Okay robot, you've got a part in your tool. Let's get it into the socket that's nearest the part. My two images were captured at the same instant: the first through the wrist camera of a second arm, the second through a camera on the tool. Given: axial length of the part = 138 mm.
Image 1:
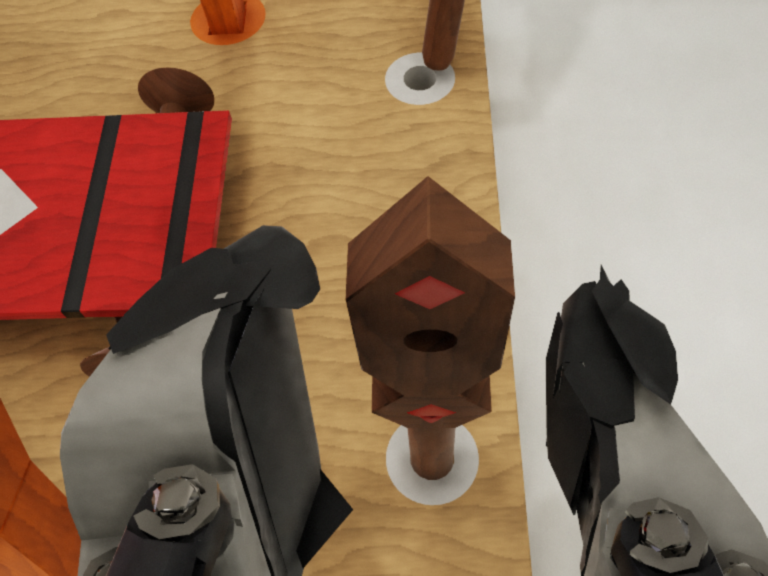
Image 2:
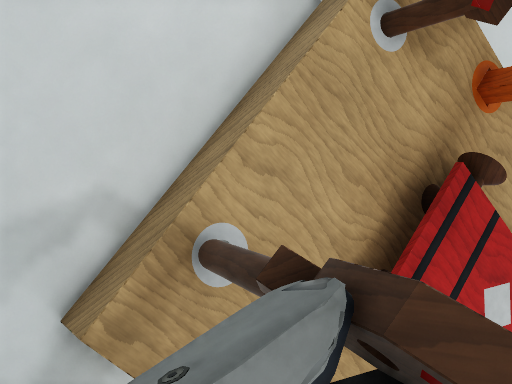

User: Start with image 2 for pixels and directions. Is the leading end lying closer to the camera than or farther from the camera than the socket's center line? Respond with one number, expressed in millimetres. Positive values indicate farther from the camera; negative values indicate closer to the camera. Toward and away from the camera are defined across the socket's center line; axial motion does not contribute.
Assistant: -6.6
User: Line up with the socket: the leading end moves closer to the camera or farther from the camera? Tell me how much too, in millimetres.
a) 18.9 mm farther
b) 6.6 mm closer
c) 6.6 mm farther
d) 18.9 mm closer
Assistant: c
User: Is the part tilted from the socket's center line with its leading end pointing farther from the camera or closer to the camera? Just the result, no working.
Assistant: farther
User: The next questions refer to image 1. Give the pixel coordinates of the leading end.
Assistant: (436, 62)
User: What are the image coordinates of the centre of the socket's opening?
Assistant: (420, 78)
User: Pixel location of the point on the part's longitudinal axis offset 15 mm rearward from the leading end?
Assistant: (443, 24)
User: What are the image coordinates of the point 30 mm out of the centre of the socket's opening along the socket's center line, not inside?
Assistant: (418, 7)
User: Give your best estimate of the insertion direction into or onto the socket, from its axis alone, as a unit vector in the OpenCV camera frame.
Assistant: [0.06, 0.48, 0.88]
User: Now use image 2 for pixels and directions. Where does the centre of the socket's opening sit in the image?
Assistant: (220, 254)
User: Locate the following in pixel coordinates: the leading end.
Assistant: (209, 253)
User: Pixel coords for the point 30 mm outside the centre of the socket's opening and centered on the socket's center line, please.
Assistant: (265, 265)
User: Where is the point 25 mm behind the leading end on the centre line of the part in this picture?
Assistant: (233, 263)
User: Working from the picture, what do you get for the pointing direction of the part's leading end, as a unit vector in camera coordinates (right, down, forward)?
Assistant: [-0.37, -0.02, 0.93]
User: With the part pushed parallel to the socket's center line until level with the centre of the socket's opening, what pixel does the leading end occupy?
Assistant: (205, 252)
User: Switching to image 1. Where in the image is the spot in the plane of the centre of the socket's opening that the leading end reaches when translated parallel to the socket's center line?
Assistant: (436, 70)
